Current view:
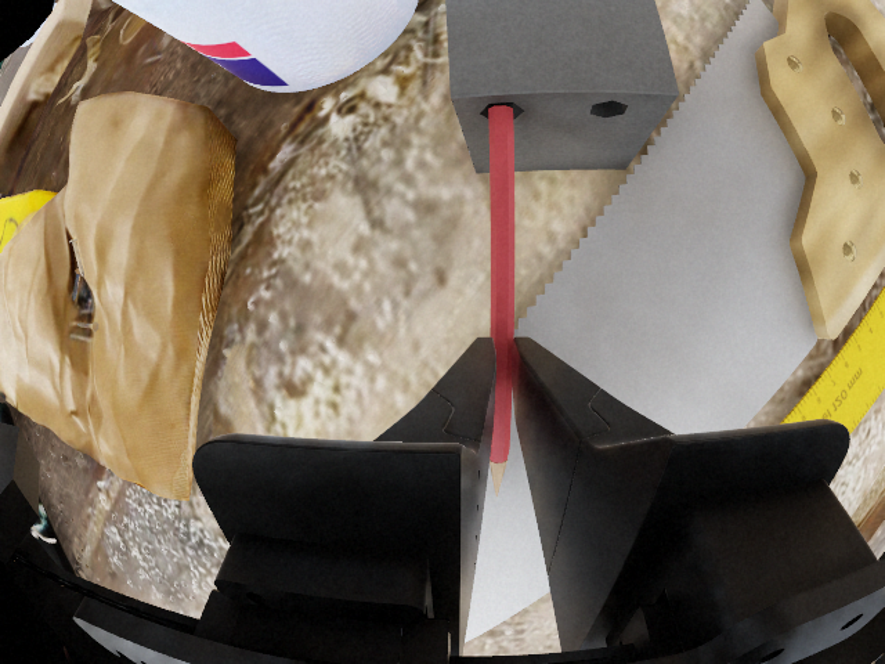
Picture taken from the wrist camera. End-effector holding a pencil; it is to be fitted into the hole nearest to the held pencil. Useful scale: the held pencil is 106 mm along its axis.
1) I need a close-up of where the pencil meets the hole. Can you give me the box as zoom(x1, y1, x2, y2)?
zoom(410, 60, 590, 240)
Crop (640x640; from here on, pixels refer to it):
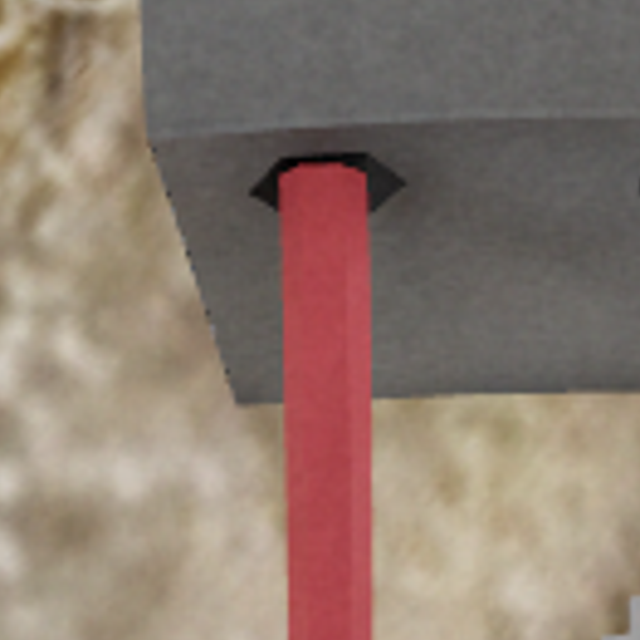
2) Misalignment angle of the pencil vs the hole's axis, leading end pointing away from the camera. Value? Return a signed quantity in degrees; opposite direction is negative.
-11
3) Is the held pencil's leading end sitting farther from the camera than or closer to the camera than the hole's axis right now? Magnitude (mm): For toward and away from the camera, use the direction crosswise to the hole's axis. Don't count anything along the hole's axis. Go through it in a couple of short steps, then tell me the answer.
Leading end at (323, 174), hole at (327, 187)
Gap along the axis ≈ 0.6 mm
Pushed straight in, it lands at (322, 167)
Its miss has a component of 20.0 px closer to the camera
Scale that way ≈ 6.1 px/mm
Offset = 20.0 / 6.1 = 3.3 mm
So: closer, 3.3 mm
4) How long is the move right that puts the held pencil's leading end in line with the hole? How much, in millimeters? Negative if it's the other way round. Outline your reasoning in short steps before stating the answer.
Leading end at (323, 174), hole at (327, 187)
Gap along the axis ≈ 0.6 mm
Pushed straight in, it lands at (322, 167)
Its miss has a component of 3.4 px left
Scale that way ≈ 14.21 px/mm
Offset = 3.4 / 14.21 = 0.2 mm
So: 0.2
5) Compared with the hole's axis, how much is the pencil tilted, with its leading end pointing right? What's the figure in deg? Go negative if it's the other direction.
3
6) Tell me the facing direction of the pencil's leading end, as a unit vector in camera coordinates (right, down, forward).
[-0.01, -0.97, -0.23]
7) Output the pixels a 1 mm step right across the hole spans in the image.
14.0
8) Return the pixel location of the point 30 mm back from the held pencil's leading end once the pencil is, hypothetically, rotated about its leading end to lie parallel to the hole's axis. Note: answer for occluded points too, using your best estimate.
(351, 591)
